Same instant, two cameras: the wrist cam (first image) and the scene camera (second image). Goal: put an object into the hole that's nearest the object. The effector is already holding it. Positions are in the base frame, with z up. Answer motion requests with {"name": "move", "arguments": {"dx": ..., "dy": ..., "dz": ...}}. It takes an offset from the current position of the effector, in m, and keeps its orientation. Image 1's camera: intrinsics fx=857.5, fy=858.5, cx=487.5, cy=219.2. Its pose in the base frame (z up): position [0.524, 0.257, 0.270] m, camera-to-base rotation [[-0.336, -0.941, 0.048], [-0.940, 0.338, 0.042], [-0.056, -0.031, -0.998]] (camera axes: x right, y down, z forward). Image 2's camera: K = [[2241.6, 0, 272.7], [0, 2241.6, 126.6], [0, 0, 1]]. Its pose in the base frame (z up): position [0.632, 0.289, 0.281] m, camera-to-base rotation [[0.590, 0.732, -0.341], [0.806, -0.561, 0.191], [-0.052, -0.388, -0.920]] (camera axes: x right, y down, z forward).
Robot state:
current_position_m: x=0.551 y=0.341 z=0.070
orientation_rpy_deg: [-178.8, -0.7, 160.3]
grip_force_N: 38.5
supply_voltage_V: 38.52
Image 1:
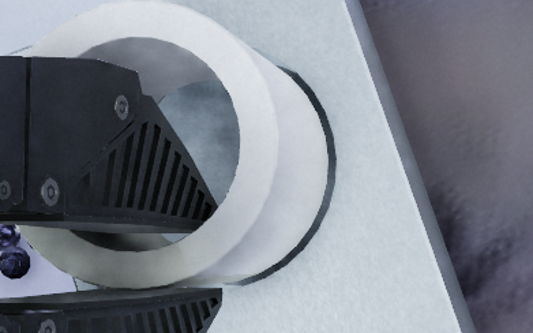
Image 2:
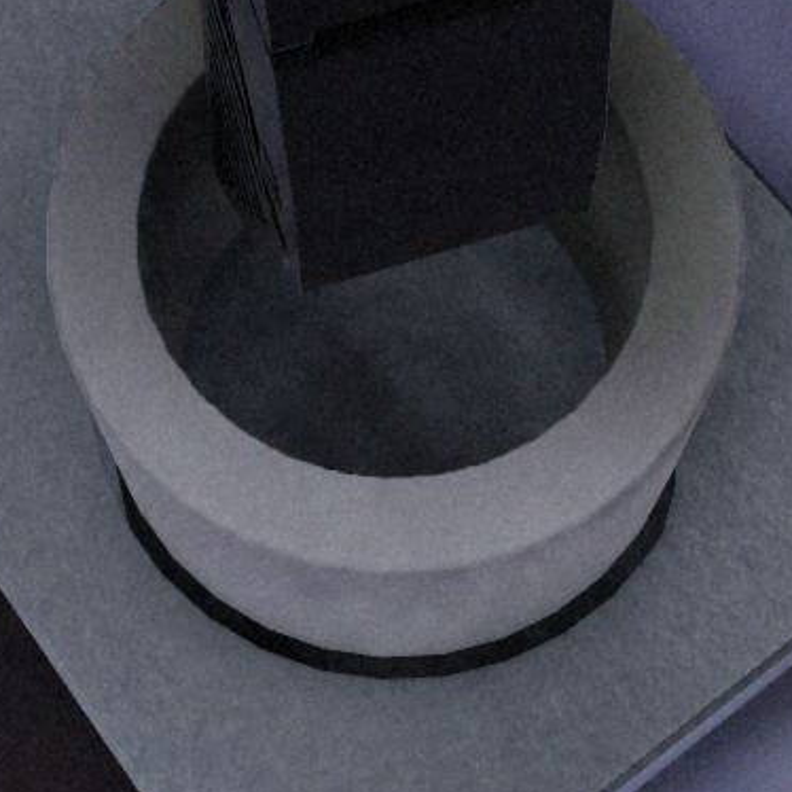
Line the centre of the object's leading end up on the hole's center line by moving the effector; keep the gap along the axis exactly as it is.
{"name": "move", "arguments": {"dx": 0.000, "dy": 0.000, "dz": 0.000}}
